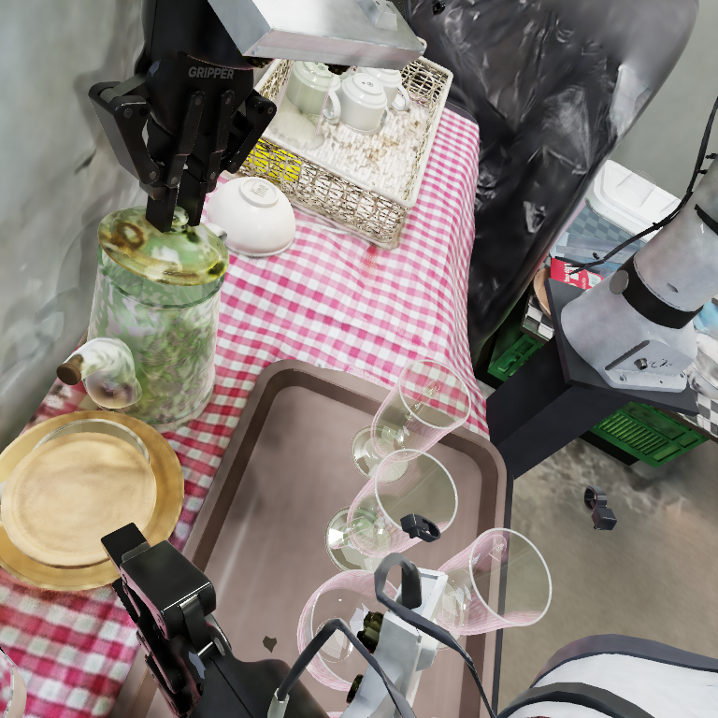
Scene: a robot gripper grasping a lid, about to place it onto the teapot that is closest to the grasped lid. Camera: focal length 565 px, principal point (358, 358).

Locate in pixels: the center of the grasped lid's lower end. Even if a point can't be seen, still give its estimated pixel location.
(165, 246)
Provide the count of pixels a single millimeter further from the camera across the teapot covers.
0.9
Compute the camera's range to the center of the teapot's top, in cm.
48.5 cm
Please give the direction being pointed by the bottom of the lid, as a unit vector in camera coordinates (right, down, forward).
[-0.38, 0.70, 0.60]
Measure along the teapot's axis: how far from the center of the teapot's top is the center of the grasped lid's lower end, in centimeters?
1.55 cm
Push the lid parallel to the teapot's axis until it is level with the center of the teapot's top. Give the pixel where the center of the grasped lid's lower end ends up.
(164, 260)
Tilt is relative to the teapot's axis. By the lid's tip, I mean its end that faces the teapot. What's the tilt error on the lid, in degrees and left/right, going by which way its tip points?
4° left
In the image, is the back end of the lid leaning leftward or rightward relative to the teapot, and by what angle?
Rightward, 4°
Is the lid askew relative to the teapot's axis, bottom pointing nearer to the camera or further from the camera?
Nearer
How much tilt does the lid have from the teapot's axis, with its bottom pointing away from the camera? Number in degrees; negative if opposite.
-12
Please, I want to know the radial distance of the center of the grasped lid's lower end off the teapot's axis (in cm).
0.03
